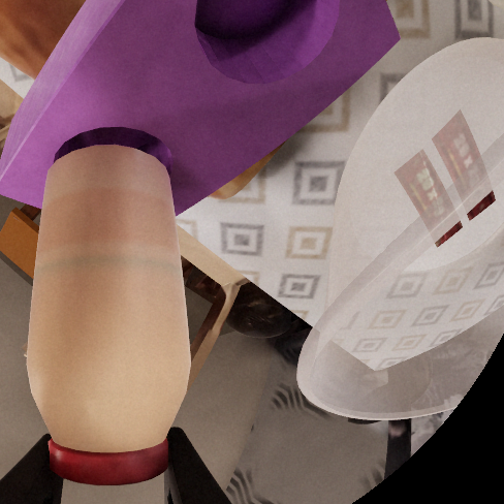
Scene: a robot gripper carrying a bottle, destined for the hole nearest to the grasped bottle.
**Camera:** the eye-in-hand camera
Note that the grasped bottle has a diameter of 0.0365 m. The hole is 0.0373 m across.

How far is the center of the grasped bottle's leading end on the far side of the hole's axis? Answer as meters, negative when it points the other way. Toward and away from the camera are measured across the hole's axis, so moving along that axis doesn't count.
0.000
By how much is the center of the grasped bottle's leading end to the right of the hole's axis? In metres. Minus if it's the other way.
-0.002
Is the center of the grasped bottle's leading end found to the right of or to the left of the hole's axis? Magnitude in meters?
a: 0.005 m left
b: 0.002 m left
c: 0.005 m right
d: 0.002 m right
b
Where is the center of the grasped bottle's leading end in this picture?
[107, 179]
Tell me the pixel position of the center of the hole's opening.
[113, 169]
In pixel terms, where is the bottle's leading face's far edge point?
[108, 207]
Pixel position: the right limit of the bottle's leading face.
[164, 177]
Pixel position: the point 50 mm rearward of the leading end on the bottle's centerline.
[108, 352]
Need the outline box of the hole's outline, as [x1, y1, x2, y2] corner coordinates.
[53, 127, 172, 201]
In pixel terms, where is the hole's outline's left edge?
[53, 170]
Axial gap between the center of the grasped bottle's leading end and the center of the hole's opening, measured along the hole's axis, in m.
0.004 m
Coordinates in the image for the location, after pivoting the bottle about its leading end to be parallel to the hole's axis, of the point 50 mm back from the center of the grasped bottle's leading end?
[109, 352]
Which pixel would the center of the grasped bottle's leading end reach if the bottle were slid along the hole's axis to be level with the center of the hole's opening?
[107, 169]
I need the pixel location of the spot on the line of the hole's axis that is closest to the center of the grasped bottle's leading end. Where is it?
[113, 179]
